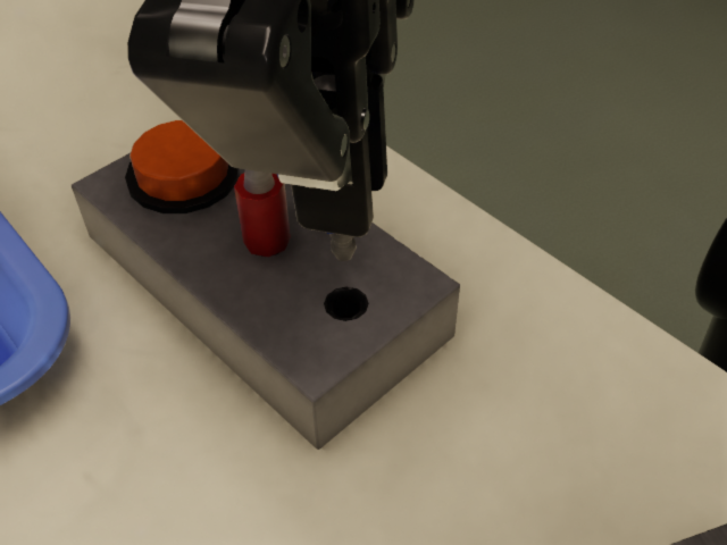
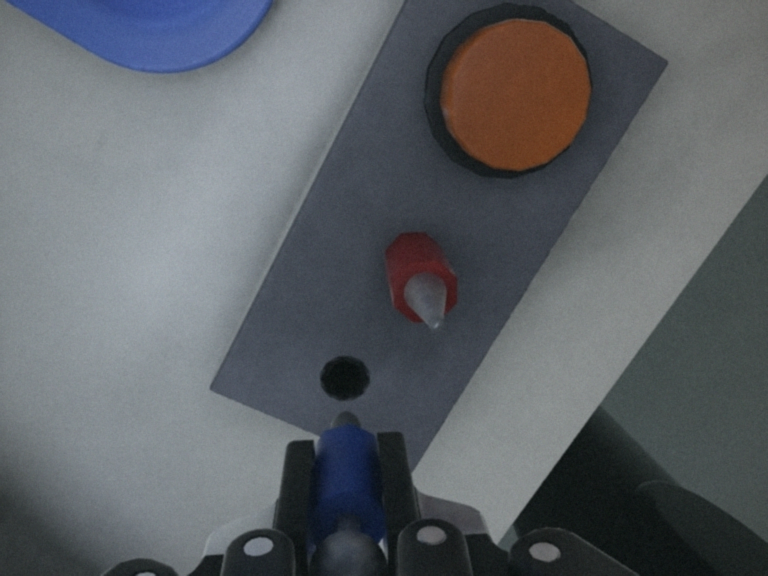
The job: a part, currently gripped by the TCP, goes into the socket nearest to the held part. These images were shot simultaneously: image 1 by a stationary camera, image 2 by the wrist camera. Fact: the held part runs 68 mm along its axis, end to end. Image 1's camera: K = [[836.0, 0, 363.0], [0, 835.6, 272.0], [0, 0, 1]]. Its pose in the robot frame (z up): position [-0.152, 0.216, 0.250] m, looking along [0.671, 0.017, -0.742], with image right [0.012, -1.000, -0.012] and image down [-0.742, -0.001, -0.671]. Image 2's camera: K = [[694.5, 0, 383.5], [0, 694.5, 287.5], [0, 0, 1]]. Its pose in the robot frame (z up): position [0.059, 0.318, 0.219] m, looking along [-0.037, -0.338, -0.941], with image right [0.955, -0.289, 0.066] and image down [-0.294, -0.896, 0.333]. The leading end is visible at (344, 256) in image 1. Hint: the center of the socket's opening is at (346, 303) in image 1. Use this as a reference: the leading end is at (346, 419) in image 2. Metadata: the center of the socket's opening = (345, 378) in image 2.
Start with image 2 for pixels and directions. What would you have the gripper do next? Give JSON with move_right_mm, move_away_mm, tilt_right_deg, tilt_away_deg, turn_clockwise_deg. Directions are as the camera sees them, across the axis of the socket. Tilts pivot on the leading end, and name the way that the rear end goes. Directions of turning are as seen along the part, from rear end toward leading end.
{"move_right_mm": 0.1, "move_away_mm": -0.1, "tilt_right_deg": 0, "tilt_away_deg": 2, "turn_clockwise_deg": 0}
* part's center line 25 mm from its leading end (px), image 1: (339, 199)
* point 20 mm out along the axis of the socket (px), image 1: (344, 264)
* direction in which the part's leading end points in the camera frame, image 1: [0.05, 0.67, 0.74]
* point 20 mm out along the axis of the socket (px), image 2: (346, 411)
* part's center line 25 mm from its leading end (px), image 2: (346, 469)
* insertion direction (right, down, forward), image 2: [-0.07, -0.33, 0.94]
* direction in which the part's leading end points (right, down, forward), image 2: [-0.06, -0.30, 0.95]
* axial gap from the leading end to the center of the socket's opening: 23.7 mm
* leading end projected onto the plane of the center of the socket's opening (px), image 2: (344, 379)
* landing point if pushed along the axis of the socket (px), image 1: (346, 303)

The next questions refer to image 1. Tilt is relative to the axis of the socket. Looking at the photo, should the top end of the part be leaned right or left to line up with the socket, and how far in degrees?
Right, 2°

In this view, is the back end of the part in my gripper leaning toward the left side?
Yes
